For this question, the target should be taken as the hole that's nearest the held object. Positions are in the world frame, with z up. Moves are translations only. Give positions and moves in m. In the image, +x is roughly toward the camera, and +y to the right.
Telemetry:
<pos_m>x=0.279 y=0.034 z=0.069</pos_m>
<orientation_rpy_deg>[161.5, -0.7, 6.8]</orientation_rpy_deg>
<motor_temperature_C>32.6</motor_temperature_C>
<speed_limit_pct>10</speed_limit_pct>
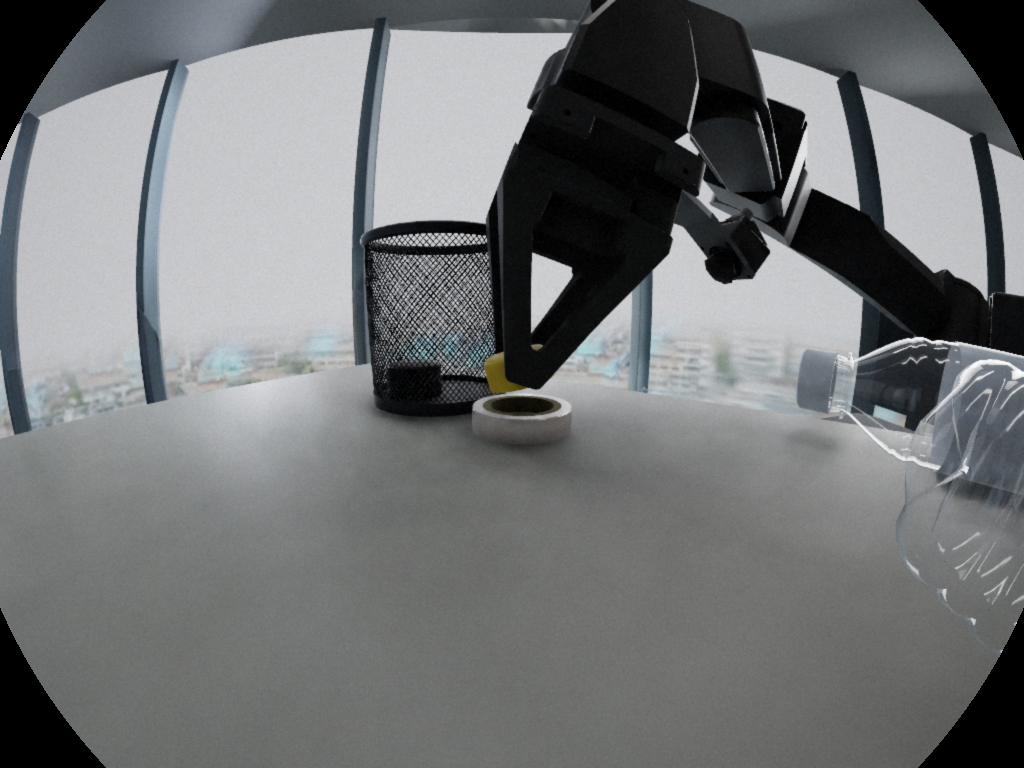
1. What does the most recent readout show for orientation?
[161.5, -0.7, 6.8]
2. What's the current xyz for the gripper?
x=0.279 y=0.034 z=0.069
